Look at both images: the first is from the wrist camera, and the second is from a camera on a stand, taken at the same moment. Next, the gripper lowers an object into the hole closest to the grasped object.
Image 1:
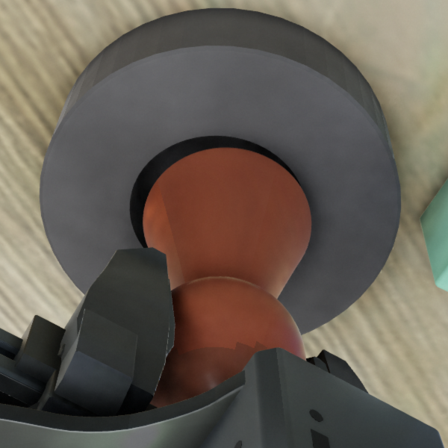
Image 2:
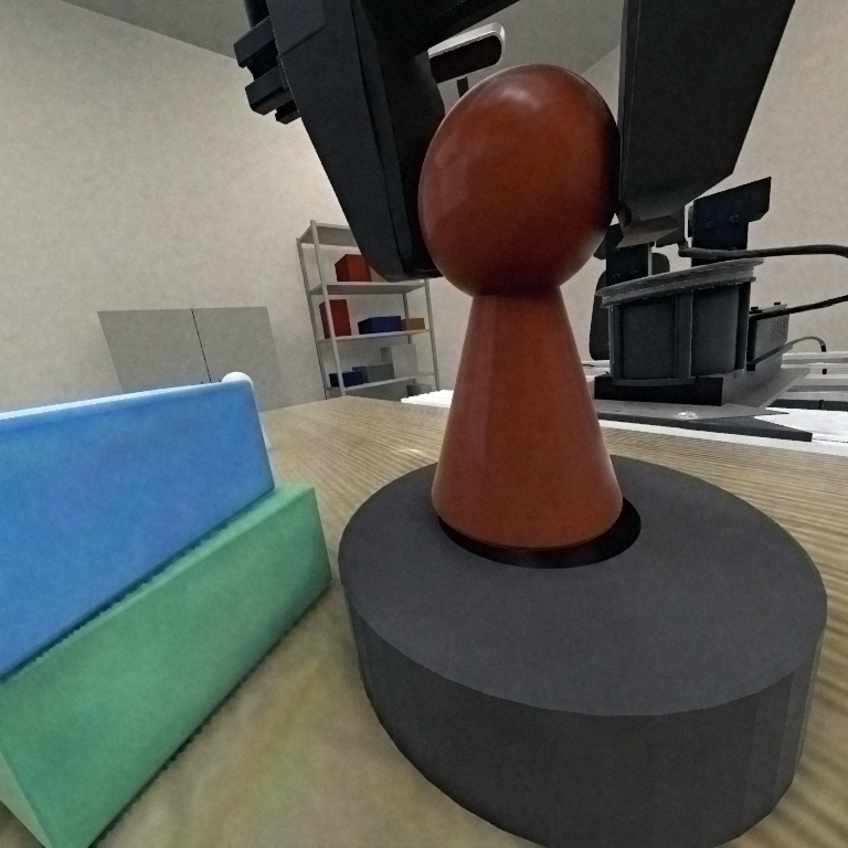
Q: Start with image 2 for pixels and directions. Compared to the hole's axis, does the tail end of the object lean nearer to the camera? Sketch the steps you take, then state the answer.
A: Leading end at [519, 492]
50 mm back along its center line: [513, 246]
If it were straight, that would be at [505, 253]
The difference has a component of 6.8 px nearer to the camera
At about 1.32 px/mm, that's 6.8 / 1.32 = 5.2 mm
Its tail end leans asin(5.2 / 50) = 6° that way, so its leading end points further from the camera
Answer: Yes
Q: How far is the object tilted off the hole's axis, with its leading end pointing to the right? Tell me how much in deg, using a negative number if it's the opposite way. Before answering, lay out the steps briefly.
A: Leading end at [519, 492]
50 mm back along its center line: [513, 246]
If it were straight, that would be at [505, 253]
The difference has a component of 8.5 px to the right
At about 5.7 px/mm, that's 8.5 / 5.7 = 1.5 mm
Its tail end leans asin(1.5 / 50) = 2° that way, so its leading end points to the left
Answer: -2
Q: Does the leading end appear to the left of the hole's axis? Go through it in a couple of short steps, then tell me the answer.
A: Leading end at [519, 492], hole at [530, 507]
Gap along the axis ≈ 4.2 mm
Pushed straight in, it lands at [520, 509]
Its miss has a component of 9.9 px to the left
Scale that way ≈ 4.55 px/mm
Offset = 9.9 / 4.55 = 2.2 mm
Answer: Yes
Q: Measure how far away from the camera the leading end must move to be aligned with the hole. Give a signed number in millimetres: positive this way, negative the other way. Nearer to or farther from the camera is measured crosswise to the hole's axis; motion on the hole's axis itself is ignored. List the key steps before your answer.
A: Image 2: leading end at [519, 492], hole at [530, 507]
Image 1: leading end at [226, 221], hole at [217, 213]
Let g be the gap along the axis, d the offset away from image 2's camera, and s the offset to the right in image 2
s ≈ -2.2 mm
In image 2 it looks 3.2 mm out along the axis: 0.88 g + 0.47 d + 0.01 s = 3.2
In image 1 it looks 1.9 mm out along the axis: 0.55 g + 0.81 d - 0.22 s = 1.9
Solving: g = 4.3 mm, d = -1.2 mm
Answer: 1.2
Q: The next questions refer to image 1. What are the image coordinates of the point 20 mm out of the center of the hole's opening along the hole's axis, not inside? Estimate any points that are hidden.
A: [213, 262]
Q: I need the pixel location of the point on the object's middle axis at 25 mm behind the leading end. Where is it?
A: [223, 275]
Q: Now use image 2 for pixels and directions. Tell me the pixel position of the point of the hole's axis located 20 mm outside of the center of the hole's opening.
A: [526, 423]
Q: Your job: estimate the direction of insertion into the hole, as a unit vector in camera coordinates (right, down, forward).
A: [0.12, 0.97, 0.22]
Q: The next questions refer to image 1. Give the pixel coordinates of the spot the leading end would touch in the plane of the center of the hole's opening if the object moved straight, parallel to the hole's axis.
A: [227, 212]
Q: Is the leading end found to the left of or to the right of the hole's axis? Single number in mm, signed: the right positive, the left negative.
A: 2.4
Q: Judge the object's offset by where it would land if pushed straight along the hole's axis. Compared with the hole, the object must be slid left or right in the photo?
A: Left
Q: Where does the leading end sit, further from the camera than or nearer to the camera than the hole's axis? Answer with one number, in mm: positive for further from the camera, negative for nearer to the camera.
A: -0.4
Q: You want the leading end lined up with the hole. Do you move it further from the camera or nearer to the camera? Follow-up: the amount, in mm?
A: 0.4 mm further
